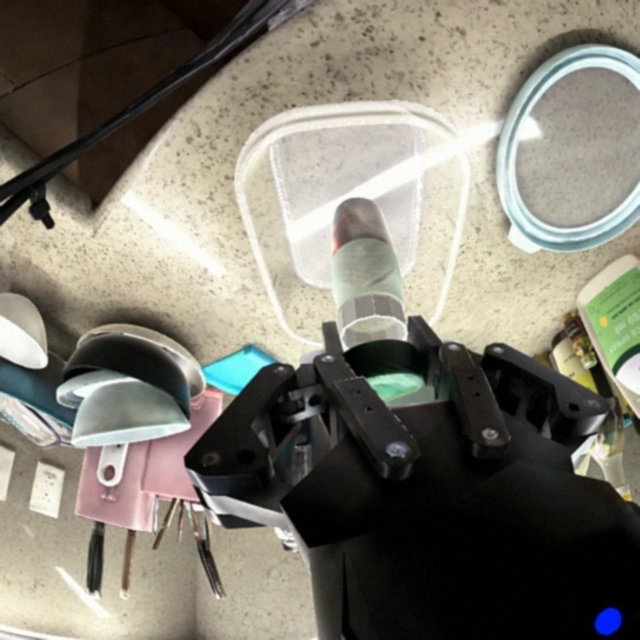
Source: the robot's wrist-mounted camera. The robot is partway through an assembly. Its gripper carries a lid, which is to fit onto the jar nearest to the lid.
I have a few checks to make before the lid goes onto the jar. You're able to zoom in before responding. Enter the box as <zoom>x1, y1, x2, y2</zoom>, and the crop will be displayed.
<zoom>320, 290, 450, 420</zoom>
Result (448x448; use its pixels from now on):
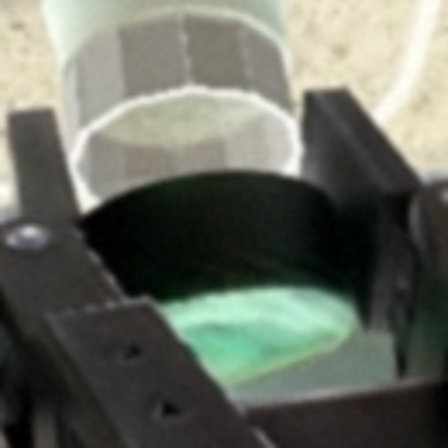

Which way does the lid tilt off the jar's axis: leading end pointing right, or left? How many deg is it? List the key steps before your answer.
Leading end at x=197, y=238
10 mm back along its center line: x=207, y=301
If it were straight, that would be at x=204, y=298
The difference has a component of 3.0 px right
At about 7.08 px/mm, that's 3.0 / 7.08 = 0.4 mm
Its tail end leans asin(0.4 / 10) = 2° that way, so its leading end points left
Answer: left, 2°

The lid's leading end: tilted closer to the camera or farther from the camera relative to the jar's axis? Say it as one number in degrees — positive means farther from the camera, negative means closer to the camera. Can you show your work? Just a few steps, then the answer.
If it were straight, the lid would be seen about 60° from end-on
It's seen about 65° from end-on
Its tail end leans 65 - 60 = 5° farther from the camera, so its leading end points closer to the camera
Answer: -5

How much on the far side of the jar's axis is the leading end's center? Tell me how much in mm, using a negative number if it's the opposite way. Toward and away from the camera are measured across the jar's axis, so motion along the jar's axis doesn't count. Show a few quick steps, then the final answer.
Leading end at x=197, y=238, jar at x=185, y=160
Gap along the axis ≈ 13.5 mm
Pushed straight on, it lands at x=187, y=161
Its miss has a component of 1.3 px farther from the camera
Scale that way ≈ 3.67 px/mm
Offset = 1.3 / 3.67 = 0.4 mm
Answer: +0.4

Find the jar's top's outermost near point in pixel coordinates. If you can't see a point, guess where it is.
x=176, y=89

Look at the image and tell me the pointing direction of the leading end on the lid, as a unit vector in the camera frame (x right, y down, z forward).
[-0.07, -0.84, 0.54]

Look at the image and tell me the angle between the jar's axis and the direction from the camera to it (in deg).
56°
